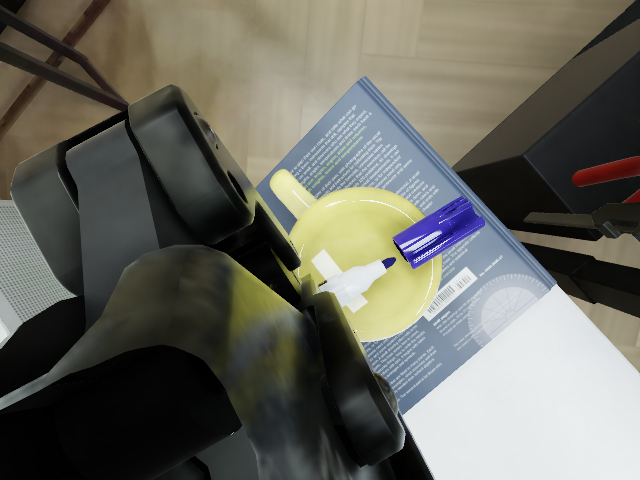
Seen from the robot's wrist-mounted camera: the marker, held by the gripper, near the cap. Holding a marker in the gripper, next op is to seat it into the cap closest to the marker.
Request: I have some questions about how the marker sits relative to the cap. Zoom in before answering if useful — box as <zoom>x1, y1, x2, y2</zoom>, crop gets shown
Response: <zoom>340, 210, 440, 310</zoom>
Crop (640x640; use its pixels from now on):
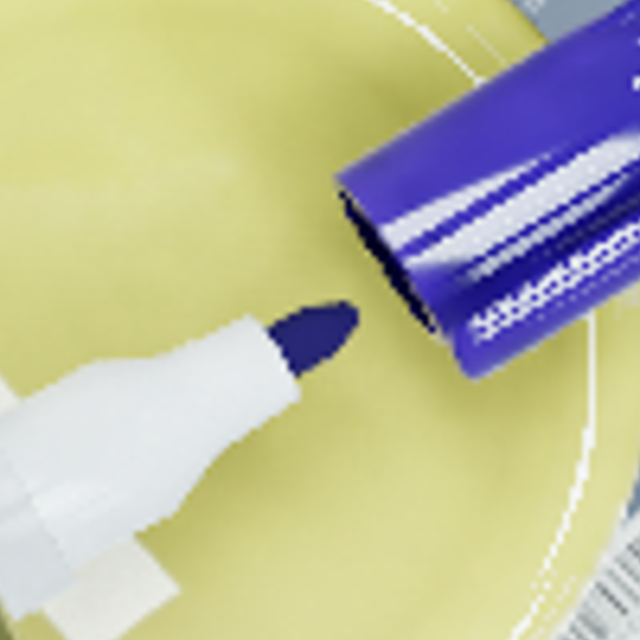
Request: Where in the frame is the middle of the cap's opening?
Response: (385, 261)
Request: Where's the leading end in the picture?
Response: (359, 308)
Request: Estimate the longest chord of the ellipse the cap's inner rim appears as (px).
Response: 173 px
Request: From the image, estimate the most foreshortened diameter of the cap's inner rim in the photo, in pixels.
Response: 16 px
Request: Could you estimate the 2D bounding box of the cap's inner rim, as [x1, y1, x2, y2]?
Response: [337, 189, 435, 333]
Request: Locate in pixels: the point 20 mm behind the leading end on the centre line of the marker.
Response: (126, 439)
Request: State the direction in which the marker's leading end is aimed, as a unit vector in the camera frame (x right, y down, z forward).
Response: [0.87, -0.49, 0.02]
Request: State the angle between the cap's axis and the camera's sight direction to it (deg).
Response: 84.6°
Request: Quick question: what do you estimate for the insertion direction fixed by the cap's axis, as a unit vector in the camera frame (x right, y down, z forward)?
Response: [0.84, -0.54, -0.13]
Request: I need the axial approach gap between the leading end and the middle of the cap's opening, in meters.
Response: 0.0040 m
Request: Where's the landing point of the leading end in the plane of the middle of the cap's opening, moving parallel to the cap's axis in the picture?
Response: (405, 280)
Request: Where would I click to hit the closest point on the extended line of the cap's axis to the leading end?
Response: (340, 288)
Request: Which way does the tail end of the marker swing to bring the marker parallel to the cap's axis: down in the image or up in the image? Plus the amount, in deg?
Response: down, 1.9°
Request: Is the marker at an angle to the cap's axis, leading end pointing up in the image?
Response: no
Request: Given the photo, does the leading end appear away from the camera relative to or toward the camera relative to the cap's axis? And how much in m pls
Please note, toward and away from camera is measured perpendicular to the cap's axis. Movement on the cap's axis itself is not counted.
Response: Hard to tell from this view: probably between 0.0120 m toward and 0.0100 m away. A closer look or another angle would help.
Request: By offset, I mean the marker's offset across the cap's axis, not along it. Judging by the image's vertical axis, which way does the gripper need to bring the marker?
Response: Up
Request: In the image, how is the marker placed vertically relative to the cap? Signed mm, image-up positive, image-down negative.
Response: -2.0 mm
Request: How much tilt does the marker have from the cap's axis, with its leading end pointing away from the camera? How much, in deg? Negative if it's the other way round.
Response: +8.9
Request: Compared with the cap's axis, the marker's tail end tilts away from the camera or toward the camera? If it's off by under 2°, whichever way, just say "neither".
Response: toward
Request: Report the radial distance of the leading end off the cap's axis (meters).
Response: 0.0051 m
